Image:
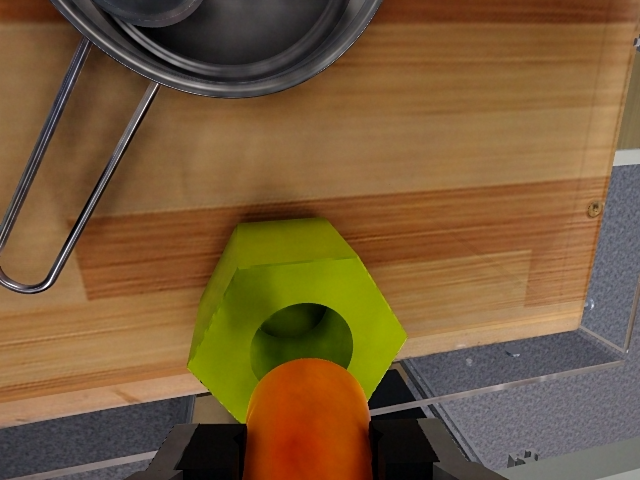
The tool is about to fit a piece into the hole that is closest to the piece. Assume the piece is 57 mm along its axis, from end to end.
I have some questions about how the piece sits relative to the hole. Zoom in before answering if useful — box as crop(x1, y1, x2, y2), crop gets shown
crop(100, 170, 410, 480)
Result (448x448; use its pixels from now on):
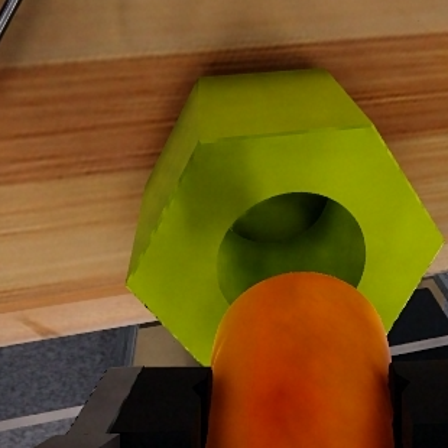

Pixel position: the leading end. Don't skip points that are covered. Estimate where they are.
(302, 352)

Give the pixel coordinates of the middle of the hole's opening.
(294, 263)

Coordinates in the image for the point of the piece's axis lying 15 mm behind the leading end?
(303, 416)

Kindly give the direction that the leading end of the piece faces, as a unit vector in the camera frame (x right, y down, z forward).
[-0.04, -0.20, 0.98]

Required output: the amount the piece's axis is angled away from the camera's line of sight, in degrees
36 degrees

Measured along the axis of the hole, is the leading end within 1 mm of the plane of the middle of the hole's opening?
no

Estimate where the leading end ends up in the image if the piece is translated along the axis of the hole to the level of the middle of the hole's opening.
(286, 287)

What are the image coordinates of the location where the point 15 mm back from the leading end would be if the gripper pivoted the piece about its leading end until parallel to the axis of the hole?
(320, 424)

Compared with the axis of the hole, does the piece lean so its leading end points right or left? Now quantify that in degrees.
right, 8 degrees

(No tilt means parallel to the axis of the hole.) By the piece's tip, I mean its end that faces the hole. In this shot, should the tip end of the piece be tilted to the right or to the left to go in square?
It should be tilted to the left.

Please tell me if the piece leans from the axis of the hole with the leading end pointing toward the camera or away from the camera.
away

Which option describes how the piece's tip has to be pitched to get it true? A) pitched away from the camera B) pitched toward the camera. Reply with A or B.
B

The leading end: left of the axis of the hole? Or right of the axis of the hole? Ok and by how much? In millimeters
left, 2.7 mm

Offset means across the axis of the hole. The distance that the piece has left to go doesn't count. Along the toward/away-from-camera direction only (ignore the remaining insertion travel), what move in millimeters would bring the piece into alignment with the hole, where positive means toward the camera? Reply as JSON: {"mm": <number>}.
{"mm": 5.0}
